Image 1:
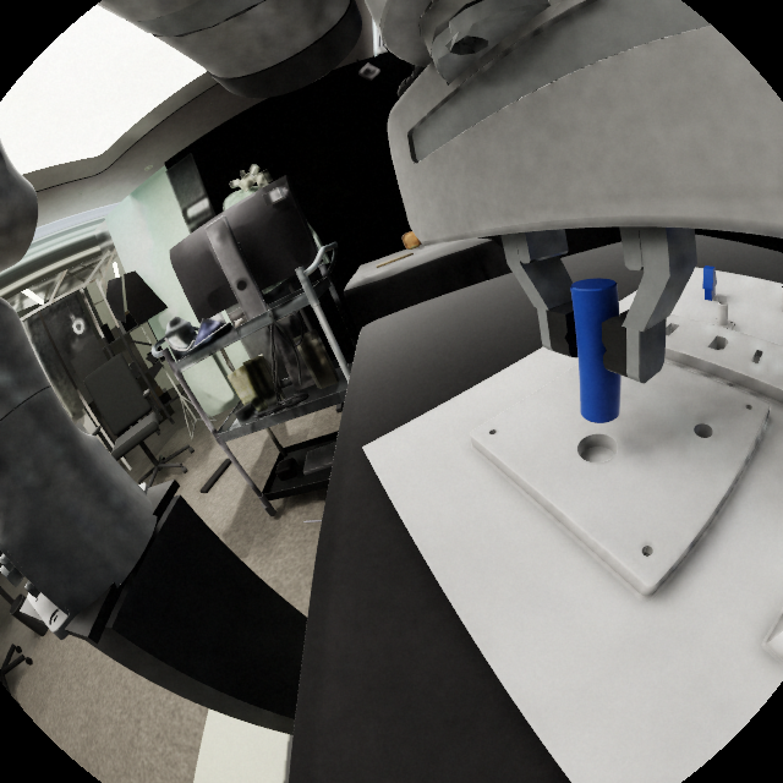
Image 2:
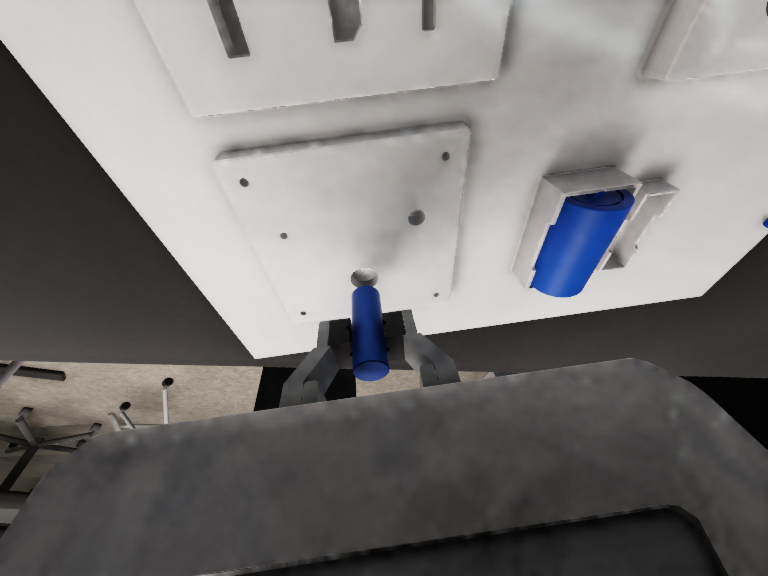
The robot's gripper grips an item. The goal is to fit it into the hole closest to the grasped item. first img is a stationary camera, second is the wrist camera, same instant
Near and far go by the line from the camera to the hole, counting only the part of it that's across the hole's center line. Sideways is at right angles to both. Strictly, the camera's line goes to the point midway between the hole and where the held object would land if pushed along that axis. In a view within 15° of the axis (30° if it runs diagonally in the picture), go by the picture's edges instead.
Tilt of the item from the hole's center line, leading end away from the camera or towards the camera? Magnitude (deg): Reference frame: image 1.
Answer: 3 degrees towards
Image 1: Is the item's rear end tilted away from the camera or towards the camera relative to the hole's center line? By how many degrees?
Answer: 3 degrees away
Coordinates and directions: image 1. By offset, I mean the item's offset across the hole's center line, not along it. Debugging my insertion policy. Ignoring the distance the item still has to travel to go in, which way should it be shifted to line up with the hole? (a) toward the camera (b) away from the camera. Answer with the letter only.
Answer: a
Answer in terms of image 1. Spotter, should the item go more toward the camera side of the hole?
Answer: Yes
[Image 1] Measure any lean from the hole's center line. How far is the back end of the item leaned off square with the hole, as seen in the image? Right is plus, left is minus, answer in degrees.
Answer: 3°
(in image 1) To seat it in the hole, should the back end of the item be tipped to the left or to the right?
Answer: left
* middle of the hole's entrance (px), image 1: (597, 447)
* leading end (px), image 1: (600, 411)
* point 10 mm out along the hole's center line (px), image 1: (597, 428)
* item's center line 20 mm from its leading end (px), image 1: (599, 364)
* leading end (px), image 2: (365, 295)
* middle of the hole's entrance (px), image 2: (364, 278)
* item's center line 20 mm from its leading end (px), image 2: (367, 322)
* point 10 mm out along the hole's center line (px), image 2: (365, 290)
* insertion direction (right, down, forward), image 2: [-0.11, -0.70, 0.71]
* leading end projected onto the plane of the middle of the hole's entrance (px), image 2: (364, 276)
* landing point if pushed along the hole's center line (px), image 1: (600, 444)
